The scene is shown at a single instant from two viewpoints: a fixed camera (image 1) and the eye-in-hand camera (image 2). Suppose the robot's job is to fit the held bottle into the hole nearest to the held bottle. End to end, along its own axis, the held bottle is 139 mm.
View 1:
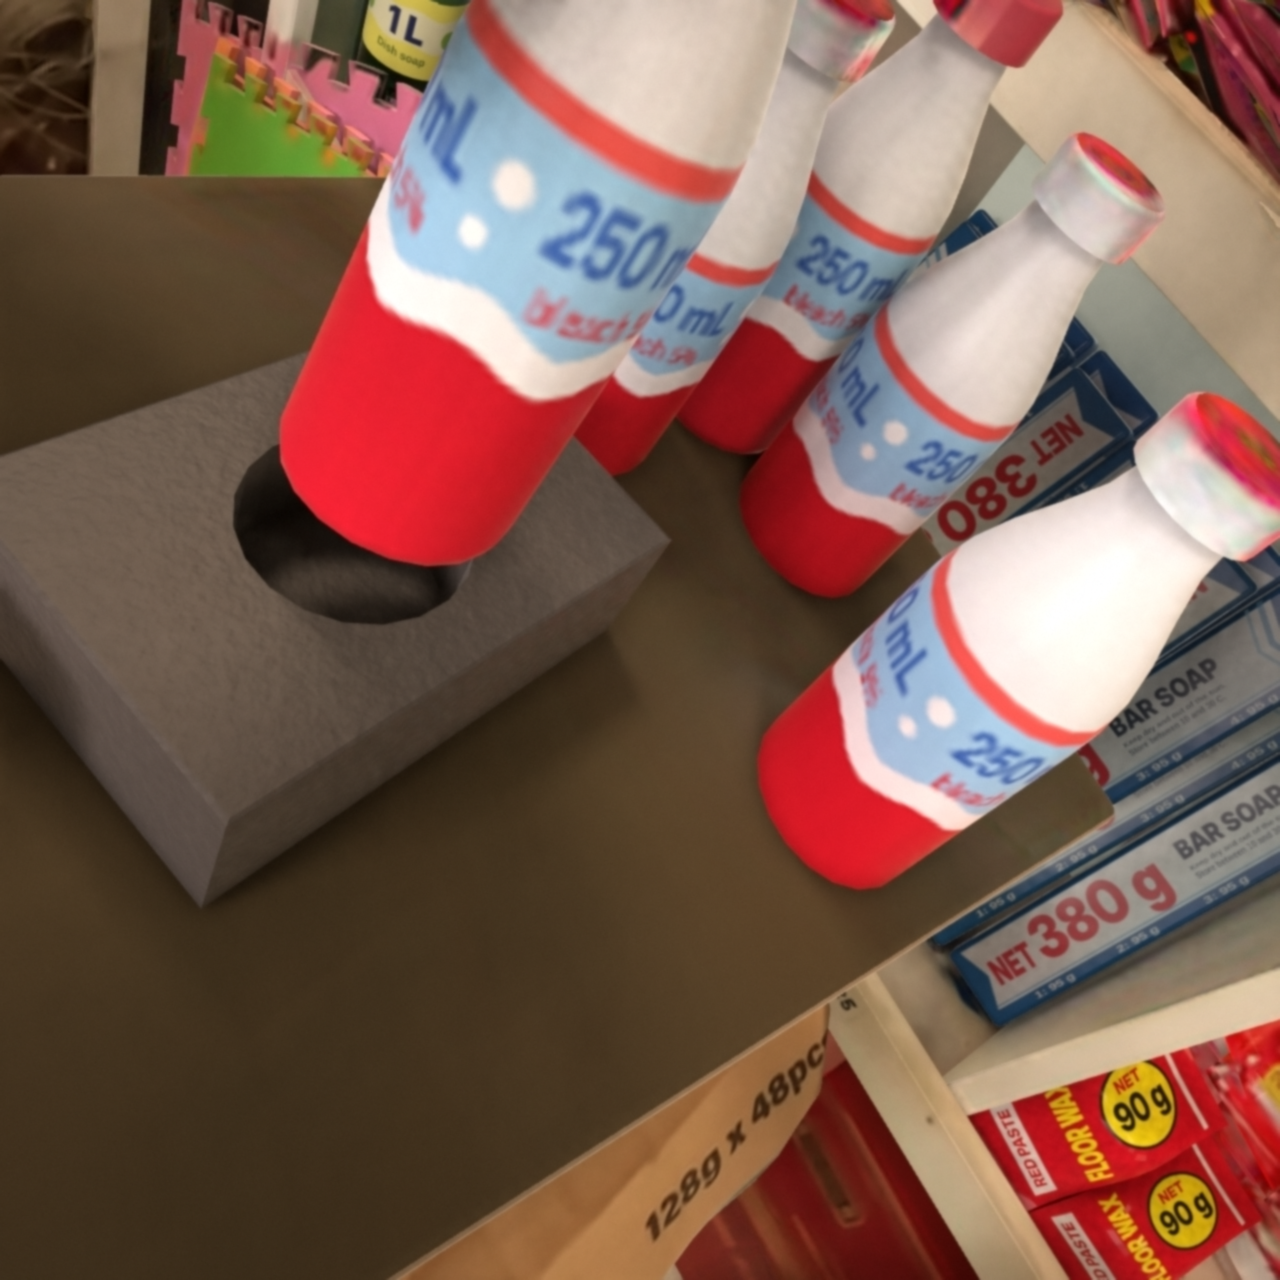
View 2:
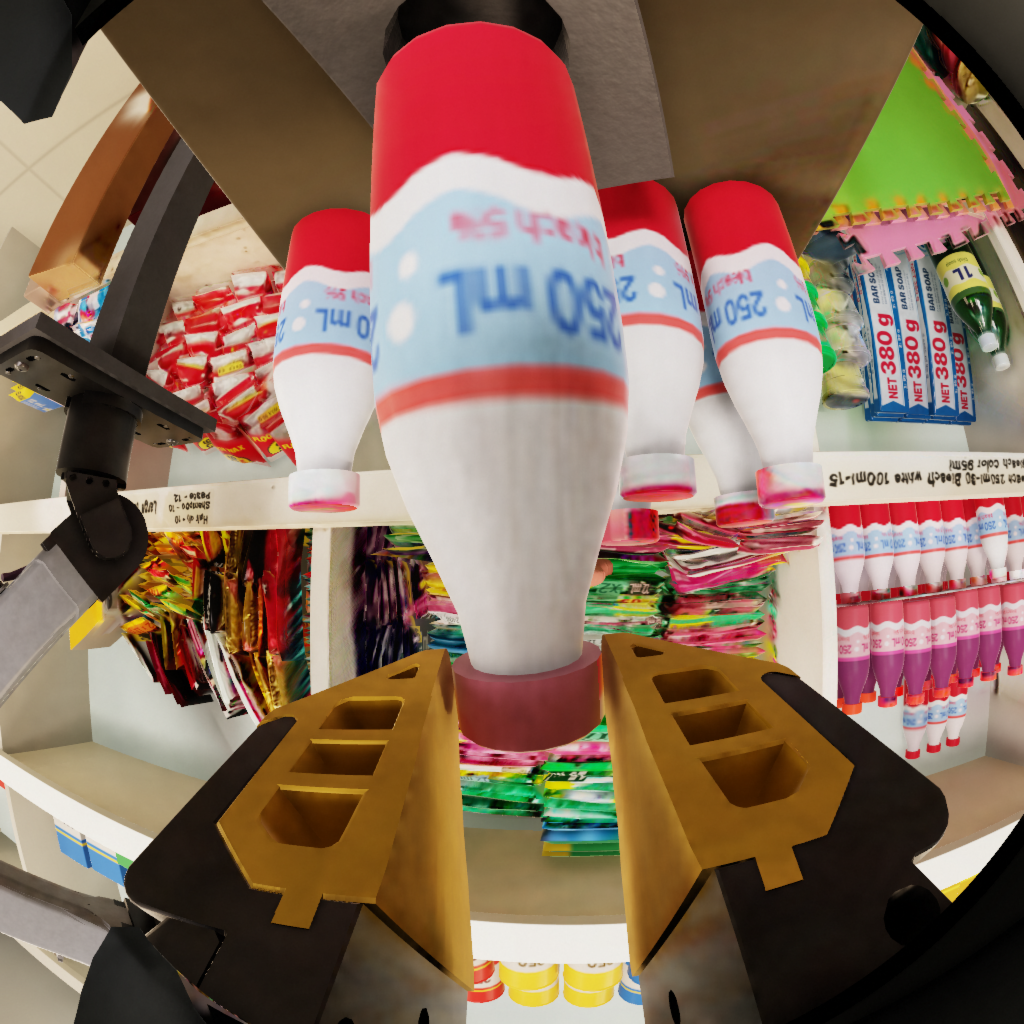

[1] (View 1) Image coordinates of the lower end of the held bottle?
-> (394, 482)
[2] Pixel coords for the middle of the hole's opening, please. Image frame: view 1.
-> (360, 523)
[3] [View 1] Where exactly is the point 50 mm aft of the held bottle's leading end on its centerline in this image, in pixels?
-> (513, 266)
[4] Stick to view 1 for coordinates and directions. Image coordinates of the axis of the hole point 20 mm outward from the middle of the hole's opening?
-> (383, 456)
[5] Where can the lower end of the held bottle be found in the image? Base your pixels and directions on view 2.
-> (474, 88)
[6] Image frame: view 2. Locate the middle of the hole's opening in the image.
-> (476, 54)
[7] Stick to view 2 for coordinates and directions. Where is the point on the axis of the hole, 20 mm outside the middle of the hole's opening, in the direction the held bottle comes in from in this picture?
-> (473, 90)
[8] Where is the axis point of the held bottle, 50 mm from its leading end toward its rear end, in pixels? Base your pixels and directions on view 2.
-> (489, 254)
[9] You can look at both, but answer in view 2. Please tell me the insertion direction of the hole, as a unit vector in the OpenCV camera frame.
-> [-0.01, -0.98, 0.20]
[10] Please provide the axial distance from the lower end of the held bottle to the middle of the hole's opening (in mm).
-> 12.7 mm
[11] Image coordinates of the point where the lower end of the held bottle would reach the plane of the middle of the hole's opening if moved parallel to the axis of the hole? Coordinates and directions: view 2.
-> (476, 66)
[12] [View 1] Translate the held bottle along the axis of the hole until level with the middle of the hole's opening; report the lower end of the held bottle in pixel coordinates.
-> (379, 522)
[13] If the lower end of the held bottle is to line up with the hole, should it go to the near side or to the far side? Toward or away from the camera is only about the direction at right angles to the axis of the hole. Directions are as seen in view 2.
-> near side
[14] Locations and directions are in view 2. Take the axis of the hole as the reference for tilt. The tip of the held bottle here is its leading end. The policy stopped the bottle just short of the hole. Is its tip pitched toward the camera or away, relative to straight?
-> Its tip is pitched toward the camera.
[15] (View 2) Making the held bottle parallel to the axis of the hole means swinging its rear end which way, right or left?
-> left
